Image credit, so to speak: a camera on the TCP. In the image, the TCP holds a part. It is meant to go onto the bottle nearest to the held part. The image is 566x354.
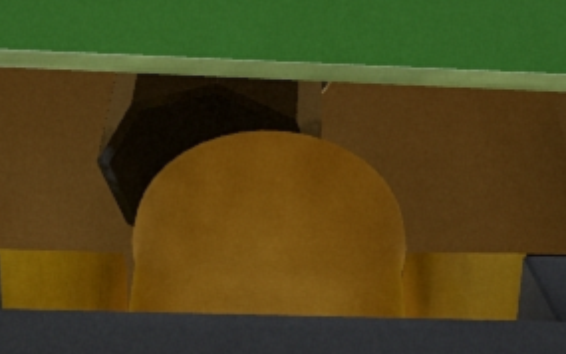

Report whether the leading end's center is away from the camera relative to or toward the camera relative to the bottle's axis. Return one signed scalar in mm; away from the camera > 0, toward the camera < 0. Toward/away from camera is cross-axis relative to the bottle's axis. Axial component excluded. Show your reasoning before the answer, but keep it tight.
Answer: Leading end at [268, 236], bottle at [208, 174]
Gap along the axis ≈ 6.1 mm
Pushed straight on, it lands at [270, 203]
Its miss has a component of 24.2 px away from the camera
Scale that way ≈ 5.88 px/mm
Offset = 24.2 / 5.88 = 4.1 mm
Answer: +4.1
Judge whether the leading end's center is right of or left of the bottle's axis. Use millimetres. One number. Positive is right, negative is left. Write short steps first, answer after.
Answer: Leading end at [268, 236], bottle at [208, 174]
Gap along the axis ≈ 6.1 mm
Pushed straight on, it lands at [270, 203]
Its miss has a component of 64.6 px right
Scale that way ≈ 7.8 px/mm
Offset = 64.6 / 7.8 = 8.3 mm
Answer: +8.3
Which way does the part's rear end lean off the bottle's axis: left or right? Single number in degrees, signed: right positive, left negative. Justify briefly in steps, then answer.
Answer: Leading end at [268, 236]
10 mm back along its center line: [267, 292]
If it were straight, that would be at [265, 293]
The difference has a component of 1.8 px right
At about 8.31 px/mm, that's 1.8 / 8.31 = 0.2 mm
Its rear end leans asin(0.2 / 10) = 1° that way, so its leading end points left
Answer: +1
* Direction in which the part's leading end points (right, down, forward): [0.04, -0.69, 0.73]
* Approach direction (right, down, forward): [0.07, -0.69, 0.72]
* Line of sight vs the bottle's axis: 41°
